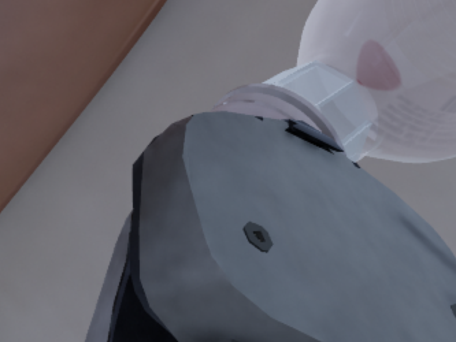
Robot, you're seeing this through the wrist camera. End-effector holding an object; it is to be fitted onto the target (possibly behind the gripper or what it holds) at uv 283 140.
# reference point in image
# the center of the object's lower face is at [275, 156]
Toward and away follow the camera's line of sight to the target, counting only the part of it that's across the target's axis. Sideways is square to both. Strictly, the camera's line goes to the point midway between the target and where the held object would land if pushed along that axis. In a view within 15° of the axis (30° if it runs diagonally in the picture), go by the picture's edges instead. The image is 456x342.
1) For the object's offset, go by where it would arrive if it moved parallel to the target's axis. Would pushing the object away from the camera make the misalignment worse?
No

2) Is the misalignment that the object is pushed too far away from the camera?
No

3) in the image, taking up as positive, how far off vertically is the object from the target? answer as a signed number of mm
-2 mm

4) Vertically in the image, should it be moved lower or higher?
Higher

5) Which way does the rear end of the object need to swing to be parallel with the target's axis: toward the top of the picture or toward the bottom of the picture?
up

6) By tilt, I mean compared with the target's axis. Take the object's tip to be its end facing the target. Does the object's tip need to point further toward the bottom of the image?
Yes
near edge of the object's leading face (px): [327, 119]
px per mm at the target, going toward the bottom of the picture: 4.6
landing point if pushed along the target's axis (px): [293, 143]
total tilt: 7.7°
